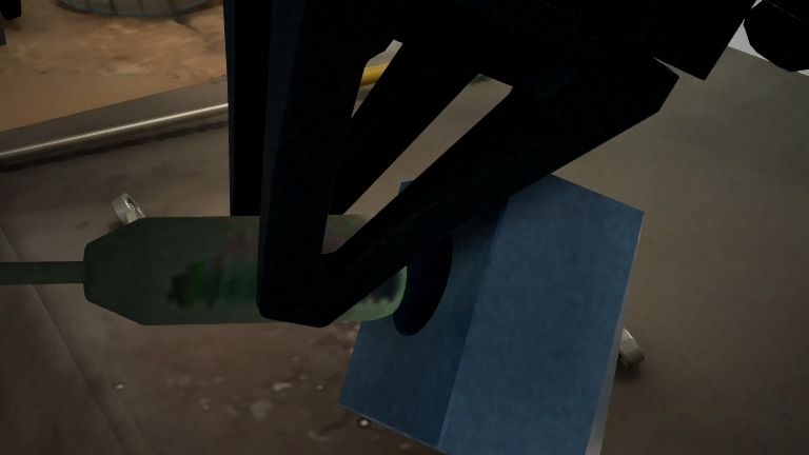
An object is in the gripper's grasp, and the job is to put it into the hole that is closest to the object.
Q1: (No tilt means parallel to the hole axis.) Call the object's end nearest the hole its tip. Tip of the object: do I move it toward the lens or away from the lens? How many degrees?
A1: Toward the lens, 3°

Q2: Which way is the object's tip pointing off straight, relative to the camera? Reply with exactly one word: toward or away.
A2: away

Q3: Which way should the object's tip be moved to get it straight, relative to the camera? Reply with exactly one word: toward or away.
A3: toward

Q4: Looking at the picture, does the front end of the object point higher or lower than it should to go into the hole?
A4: higher
